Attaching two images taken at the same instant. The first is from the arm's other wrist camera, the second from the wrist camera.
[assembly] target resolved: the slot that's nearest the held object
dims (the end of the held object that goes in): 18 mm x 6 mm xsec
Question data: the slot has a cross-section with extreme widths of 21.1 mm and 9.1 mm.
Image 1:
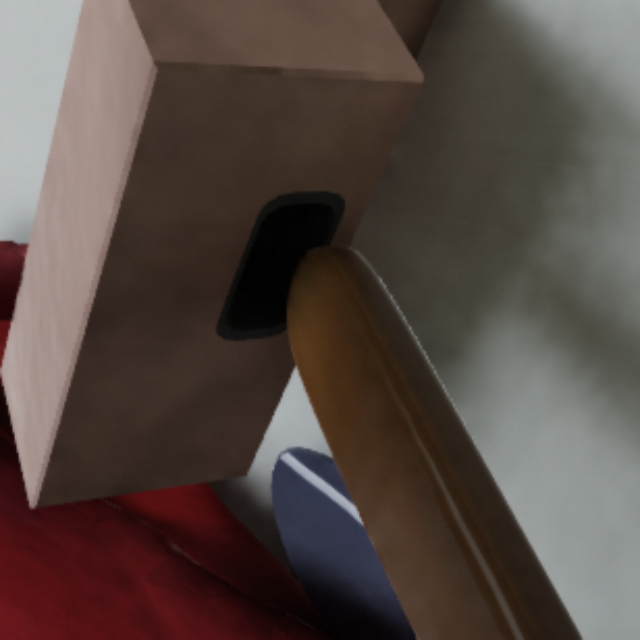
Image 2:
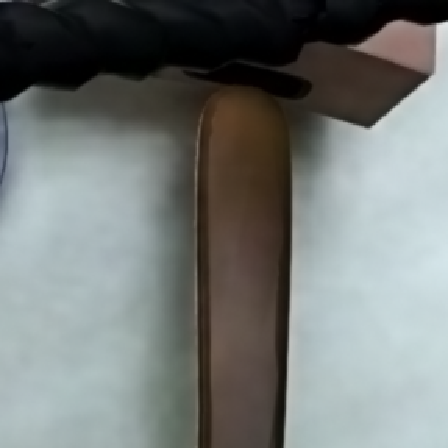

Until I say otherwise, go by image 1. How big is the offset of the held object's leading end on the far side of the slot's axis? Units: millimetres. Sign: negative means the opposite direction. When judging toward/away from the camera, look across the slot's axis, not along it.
1.2

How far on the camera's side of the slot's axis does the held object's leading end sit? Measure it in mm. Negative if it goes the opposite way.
-1.2

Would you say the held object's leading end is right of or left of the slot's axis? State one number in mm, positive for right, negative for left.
3.3

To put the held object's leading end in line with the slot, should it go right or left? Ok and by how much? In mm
3.3 mm left

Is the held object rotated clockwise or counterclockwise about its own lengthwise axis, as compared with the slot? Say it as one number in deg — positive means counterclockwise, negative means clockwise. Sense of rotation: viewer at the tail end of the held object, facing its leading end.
2

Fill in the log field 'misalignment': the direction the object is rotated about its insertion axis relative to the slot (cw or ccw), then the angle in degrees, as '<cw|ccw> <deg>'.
ccw 2

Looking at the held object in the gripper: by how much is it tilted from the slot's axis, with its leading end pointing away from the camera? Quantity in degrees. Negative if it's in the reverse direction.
4

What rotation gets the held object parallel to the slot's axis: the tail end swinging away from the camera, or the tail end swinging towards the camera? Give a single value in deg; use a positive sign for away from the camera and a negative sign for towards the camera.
4
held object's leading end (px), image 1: x=310, y=269
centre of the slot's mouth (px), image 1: x=279, y=269
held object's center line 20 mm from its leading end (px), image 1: x=372, y=397
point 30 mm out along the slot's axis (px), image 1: x=373, y=484
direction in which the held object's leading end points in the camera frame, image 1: [-0.40, -0.63, 0.67]
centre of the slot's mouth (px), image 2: x=247, y=76
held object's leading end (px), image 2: x=246, y=88
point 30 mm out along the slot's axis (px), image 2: x=231, y=203
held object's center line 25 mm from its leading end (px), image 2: x=243, y=192
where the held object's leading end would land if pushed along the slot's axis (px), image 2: x=246, y=85
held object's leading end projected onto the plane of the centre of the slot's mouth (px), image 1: x=307, y=263

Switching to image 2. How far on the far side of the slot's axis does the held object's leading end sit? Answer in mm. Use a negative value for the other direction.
3.5

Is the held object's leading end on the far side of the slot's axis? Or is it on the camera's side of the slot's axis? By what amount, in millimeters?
3.5 mm to the far side
